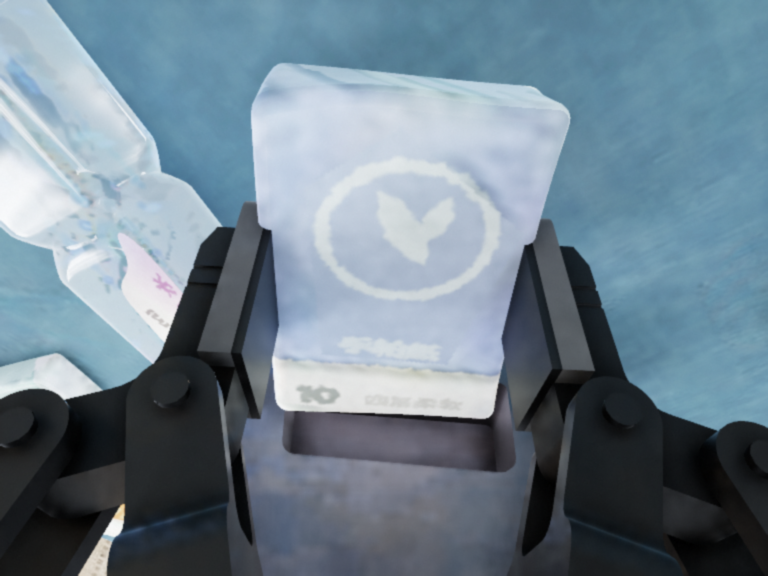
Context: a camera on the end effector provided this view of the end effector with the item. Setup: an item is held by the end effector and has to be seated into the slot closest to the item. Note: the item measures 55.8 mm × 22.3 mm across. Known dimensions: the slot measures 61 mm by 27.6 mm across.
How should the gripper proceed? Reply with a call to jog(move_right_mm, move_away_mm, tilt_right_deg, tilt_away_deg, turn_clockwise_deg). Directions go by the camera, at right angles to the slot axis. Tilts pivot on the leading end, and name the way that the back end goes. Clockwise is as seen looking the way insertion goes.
jog(4.6, -3.7, 0, -6, 2)

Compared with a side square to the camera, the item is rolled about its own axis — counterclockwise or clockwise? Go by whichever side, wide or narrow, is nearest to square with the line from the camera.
Counterclockwise
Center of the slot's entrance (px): [396, 416]
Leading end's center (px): [382, 387]
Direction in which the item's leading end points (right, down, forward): [-0.06, 0.82, 0.57]
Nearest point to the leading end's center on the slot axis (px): [398, 400]
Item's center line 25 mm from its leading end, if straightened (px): [387, 318]
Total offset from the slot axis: 6 mm
